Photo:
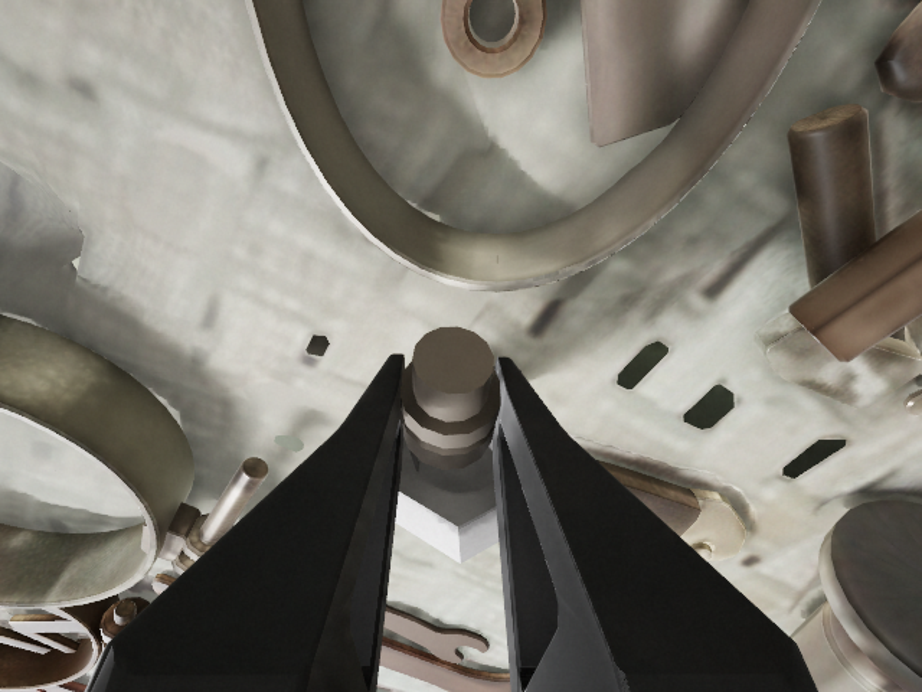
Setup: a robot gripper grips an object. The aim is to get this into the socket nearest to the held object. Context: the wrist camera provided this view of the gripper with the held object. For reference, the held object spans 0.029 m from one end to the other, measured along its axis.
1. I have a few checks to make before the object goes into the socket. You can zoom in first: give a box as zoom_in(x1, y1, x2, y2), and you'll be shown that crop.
zoom_in(340, 300, 580, 540)
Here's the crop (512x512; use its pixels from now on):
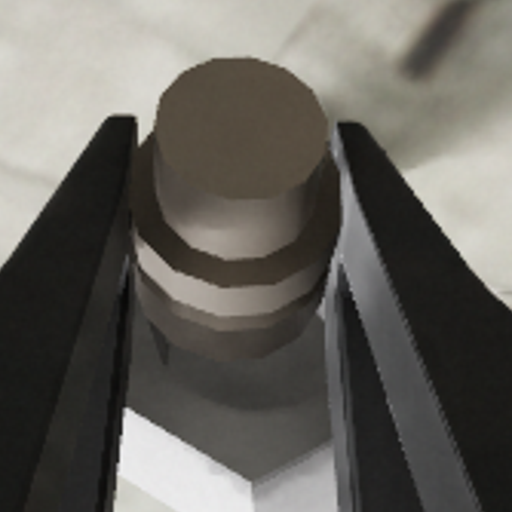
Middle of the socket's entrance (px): (256, 309)
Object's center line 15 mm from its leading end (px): (236, 202)
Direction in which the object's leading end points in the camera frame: [-0.07, 0.59, 0.81]
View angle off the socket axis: 30°
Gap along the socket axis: 4.0 mm
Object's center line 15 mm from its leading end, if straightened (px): (222, 190)
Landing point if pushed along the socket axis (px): (230, 288)
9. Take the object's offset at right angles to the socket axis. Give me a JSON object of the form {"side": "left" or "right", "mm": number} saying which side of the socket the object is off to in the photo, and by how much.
{"side": "left", "mm": 2.8}
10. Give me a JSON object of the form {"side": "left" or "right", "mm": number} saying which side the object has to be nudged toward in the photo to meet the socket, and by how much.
{"side": "right", "mm": 2.8}
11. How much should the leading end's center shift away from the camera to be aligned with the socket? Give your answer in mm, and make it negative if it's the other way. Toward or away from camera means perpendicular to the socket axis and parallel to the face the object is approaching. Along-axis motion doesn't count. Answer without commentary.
-2.9
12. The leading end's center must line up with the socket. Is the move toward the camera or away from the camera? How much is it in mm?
2.9 mm toward
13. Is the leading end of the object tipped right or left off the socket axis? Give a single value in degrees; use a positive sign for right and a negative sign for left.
-5
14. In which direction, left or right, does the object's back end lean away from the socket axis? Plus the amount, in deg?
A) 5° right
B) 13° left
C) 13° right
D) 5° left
A
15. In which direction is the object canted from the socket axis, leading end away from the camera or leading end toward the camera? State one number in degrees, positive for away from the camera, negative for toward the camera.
6
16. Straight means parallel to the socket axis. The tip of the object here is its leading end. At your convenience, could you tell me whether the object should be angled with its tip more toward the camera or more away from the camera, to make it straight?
Toward
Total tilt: 8°
